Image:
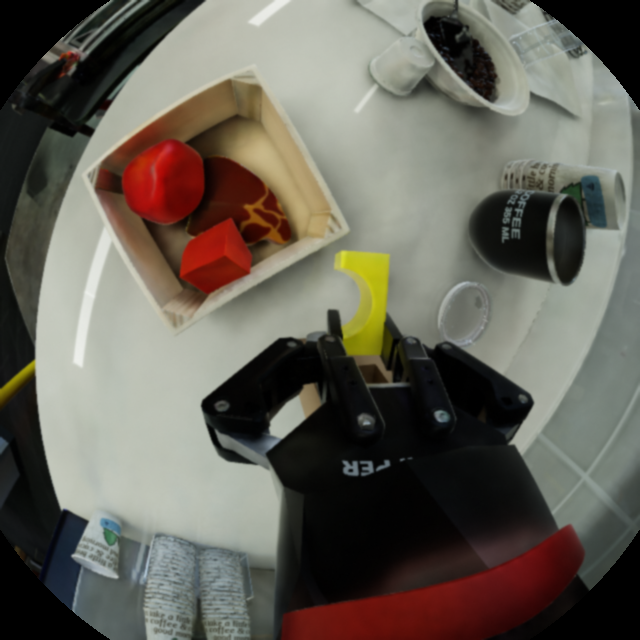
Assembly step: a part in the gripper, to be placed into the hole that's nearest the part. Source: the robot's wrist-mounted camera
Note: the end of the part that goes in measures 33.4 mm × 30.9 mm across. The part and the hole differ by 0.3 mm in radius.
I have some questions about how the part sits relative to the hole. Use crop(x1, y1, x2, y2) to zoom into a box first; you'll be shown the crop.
crop(240, 180, 490, 430)
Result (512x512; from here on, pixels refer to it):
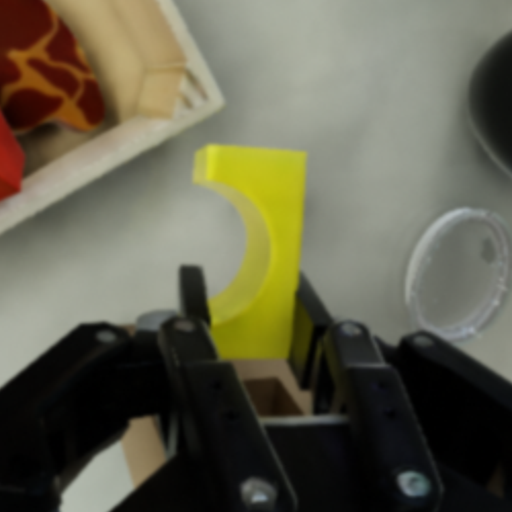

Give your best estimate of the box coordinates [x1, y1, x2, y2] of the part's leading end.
[185, 332, 288, 360]

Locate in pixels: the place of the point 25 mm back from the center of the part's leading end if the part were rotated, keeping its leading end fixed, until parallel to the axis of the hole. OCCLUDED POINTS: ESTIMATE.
(245,271)

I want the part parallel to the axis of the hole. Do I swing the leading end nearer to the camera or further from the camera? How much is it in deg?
further, 10°

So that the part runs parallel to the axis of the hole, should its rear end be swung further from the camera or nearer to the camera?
nearer

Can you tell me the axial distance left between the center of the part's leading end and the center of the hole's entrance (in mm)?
22.3 mm

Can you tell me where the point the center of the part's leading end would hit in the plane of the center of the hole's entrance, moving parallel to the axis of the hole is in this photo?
(231,404)

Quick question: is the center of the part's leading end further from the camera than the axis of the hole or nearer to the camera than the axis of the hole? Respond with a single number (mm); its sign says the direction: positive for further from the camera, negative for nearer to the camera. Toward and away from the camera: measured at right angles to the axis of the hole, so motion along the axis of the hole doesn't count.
-2.4

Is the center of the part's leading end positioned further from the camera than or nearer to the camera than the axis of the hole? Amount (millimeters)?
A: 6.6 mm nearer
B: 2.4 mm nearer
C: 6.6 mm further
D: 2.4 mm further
B

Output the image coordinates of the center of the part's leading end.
(237,345)

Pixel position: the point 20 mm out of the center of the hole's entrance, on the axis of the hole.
(262,351)

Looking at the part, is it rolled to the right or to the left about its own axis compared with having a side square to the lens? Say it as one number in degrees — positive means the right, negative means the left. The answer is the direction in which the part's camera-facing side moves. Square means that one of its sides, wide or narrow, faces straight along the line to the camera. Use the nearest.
12

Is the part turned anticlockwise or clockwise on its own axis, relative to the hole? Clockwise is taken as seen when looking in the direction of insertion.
clockwise

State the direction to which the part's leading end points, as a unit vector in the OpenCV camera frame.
[-0.05, 0.99, 0.15]

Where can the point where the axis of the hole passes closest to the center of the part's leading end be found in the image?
(263,345)

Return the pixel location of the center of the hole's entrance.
(255,404)

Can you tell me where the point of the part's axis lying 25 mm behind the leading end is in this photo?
(243,268)

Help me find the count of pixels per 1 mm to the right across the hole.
2.9
